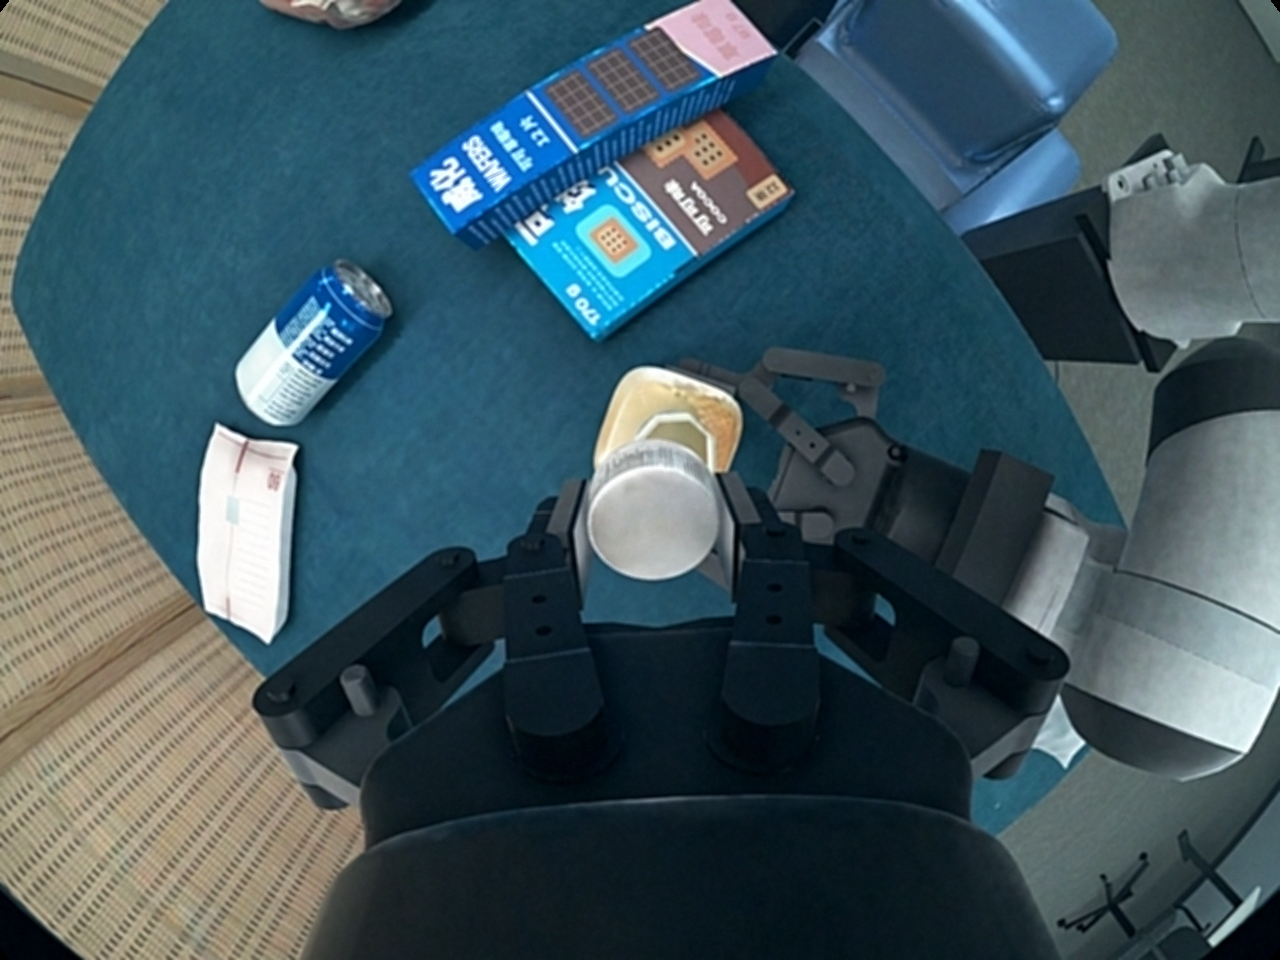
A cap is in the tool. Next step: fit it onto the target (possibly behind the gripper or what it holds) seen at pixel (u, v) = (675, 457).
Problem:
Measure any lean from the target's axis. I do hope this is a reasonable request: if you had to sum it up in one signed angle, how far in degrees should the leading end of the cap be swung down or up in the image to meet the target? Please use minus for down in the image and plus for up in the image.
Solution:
-14.1°
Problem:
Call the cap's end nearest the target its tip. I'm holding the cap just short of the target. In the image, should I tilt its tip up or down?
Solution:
Down
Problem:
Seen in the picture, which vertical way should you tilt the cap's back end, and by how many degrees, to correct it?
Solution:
Up, 14.1°
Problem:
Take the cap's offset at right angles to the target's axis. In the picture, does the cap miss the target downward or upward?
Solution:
It misses downward in the picture.
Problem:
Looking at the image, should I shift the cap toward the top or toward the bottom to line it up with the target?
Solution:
Shift it toward the top of the image.
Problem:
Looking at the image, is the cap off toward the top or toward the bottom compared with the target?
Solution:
It's off toward the bottom of the image.
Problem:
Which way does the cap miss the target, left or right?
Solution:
left
